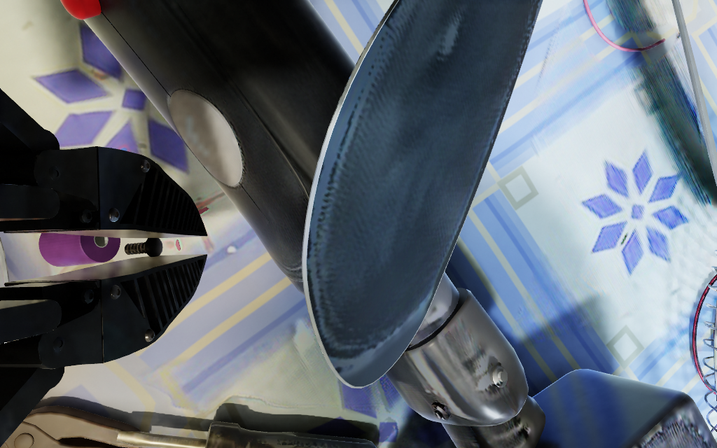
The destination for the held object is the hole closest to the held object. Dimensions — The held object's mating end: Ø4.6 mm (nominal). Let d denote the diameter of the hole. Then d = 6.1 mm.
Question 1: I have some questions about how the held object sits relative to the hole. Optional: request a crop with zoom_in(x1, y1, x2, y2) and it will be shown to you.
zoom_in(80, 190, 200, 310)
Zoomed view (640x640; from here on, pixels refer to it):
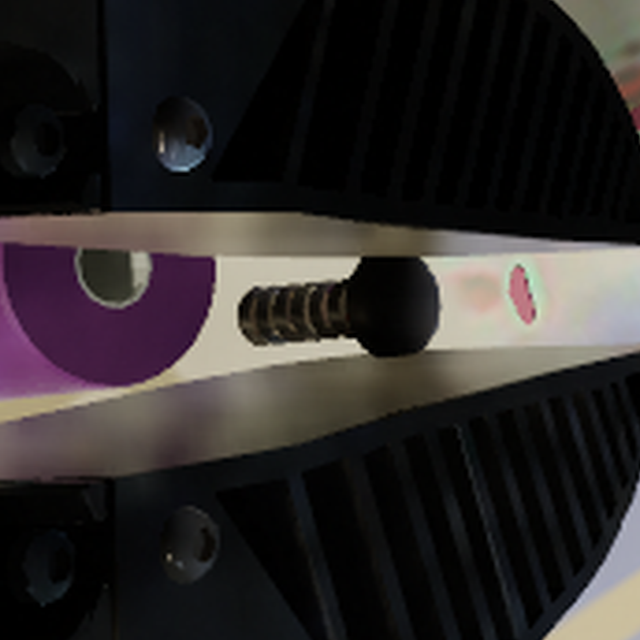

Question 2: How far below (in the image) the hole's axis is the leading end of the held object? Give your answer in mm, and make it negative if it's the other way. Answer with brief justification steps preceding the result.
Leading end at [238, 318], hole at [114, 264]
Gap along the axis ≈ 12.3 mm
Pushed straight in, it lands at [118, 332]
Its miss has a component of 68.5 px down in the image
Scale that way ≈ 12.94 px/mm
Offset = 68.5 / 12.94 = 5.3 mm
Final answer: 5.3

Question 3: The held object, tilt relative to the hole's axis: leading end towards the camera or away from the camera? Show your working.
Leading end at [238, 318]
10 mm back along its center line: [348, 308]
If it were straight, that would be at [341, 306]
The difference has a component of 7.4 px away from the camera
At about 10.59 px/mm, that's 7.4 / 10.59 = 0.7 mm
Its back end leans asin(0.7 / 10) = 4° that way, so its leading end points towards the camera
Final answer: Towards

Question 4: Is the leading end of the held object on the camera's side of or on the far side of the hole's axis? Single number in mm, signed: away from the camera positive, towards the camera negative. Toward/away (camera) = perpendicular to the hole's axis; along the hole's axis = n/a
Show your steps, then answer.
Leading end at [238, 318], hole at [114, 264]
Gap along the axis ≈ 12.3 mm
Pushed straight in, it lands at [118, 332]
Its miss has a component of 5.1 px towards the camera
Scale that way ≈ 11.3 px/mm
Offset = 5.1 / 11.3 = 0.5 mm
Final answer: -0.5

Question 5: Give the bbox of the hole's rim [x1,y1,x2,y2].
[78, 225, 148, 303]

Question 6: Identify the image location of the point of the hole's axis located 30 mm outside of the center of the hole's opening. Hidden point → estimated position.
[417, 224]

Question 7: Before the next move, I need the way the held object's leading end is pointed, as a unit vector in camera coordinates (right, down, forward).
[-0.96, 0.09, 0.28]

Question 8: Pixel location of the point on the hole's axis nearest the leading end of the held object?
[234, 248]

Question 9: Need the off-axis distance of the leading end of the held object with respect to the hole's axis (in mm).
5.3 mm
